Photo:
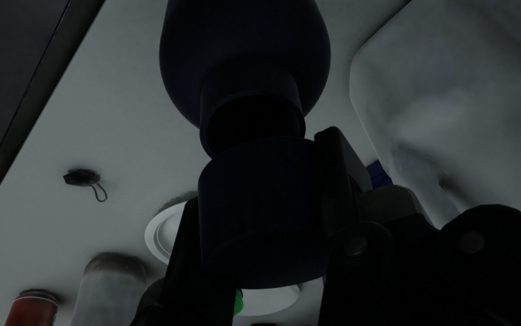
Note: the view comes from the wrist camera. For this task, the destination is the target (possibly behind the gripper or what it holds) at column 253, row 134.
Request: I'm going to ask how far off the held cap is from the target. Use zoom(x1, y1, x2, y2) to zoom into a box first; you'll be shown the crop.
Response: zoom(120, 6, 440, 326)
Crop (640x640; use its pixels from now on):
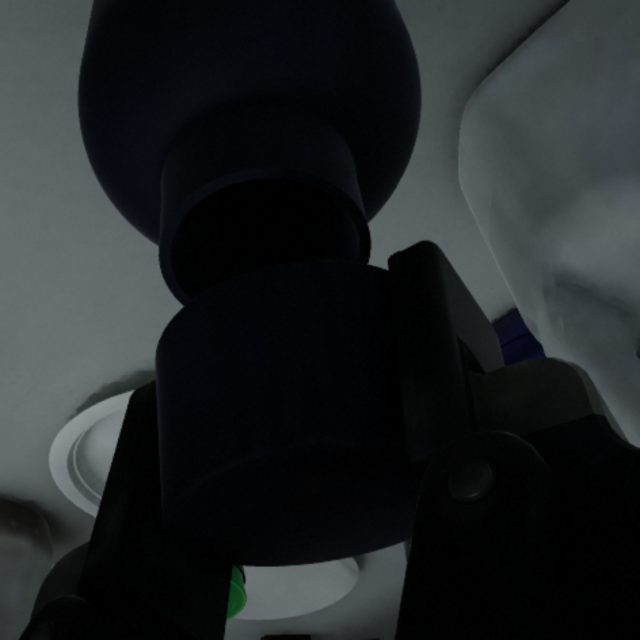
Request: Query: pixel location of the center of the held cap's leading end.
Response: (295, 347)
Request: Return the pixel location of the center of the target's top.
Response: (266, 257)
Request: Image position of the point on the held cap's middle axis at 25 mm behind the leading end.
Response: (323, 504)
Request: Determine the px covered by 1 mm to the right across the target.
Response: 5.8
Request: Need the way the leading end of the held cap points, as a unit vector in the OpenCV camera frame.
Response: [-0.13, -0.80, 0.58]
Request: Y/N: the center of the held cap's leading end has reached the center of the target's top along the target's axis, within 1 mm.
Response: no
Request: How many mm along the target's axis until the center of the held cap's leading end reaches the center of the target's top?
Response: 21.9 mm
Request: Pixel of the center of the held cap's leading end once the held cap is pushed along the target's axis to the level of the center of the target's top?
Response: (283, 252)
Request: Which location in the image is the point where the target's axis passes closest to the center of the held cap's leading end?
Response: (275, 353)
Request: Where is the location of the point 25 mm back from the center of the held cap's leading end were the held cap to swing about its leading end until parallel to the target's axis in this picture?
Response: (314, 491)
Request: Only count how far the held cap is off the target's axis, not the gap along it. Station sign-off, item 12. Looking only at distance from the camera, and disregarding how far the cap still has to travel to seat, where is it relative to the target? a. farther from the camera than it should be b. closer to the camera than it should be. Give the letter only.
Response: b
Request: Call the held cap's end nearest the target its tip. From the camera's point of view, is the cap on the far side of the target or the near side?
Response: The near side
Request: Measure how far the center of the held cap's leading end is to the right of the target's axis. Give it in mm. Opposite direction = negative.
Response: 3.1
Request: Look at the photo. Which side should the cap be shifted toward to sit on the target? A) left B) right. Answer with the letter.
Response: A
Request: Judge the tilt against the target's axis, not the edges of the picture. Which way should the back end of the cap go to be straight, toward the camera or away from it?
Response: Toward the camera, by 9°.
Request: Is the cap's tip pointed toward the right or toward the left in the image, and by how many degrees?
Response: Toward the left, 2°
